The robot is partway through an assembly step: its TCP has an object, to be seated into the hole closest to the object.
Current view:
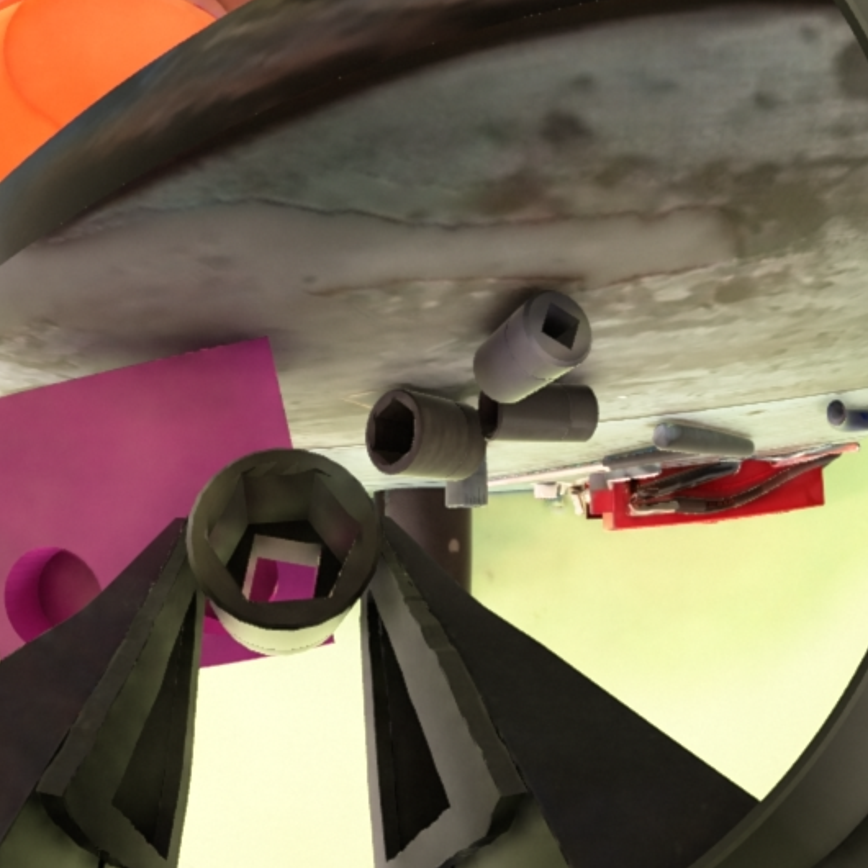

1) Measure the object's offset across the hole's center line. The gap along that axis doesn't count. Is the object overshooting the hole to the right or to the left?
right
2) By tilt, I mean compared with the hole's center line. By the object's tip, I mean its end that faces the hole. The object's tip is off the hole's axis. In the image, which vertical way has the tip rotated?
Down
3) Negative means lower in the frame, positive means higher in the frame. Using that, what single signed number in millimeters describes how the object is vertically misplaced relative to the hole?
-0.8 mm
